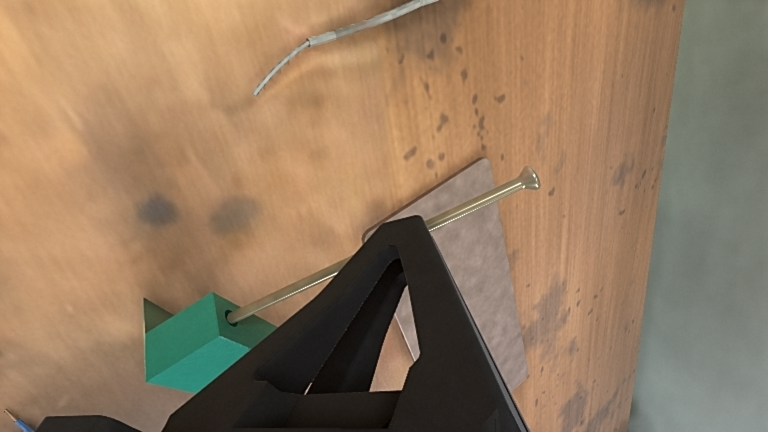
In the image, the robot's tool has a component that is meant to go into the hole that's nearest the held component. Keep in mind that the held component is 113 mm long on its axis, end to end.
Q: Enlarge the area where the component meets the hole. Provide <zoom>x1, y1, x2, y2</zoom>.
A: <zoom>190, 250, 300, 360</zoom>
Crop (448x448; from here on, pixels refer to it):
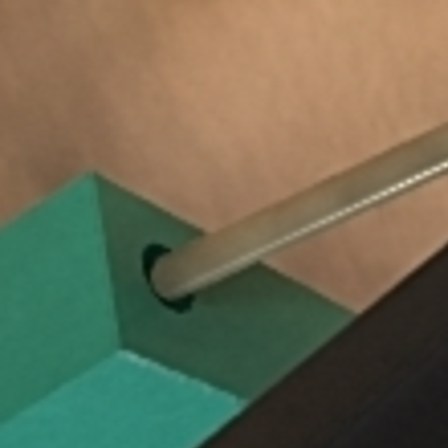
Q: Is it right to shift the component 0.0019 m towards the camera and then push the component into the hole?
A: Not yet. That move goes the wrong way. Swing the component's rear end 6° up in the image and 10° away from the camera, pivoting on its leading end. Move the component 0.0019 m away from the camera. Then guide it straight in.
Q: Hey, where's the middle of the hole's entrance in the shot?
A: (168, 277)
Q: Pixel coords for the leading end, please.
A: (163, 280)
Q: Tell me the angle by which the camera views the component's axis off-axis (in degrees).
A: 54°
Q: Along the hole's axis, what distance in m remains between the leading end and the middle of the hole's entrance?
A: 0.0005 m
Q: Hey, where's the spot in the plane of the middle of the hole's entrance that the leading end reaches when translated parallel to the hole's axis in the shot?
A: (159, 283)
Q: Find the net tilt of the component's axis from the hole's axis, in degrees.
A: 12°
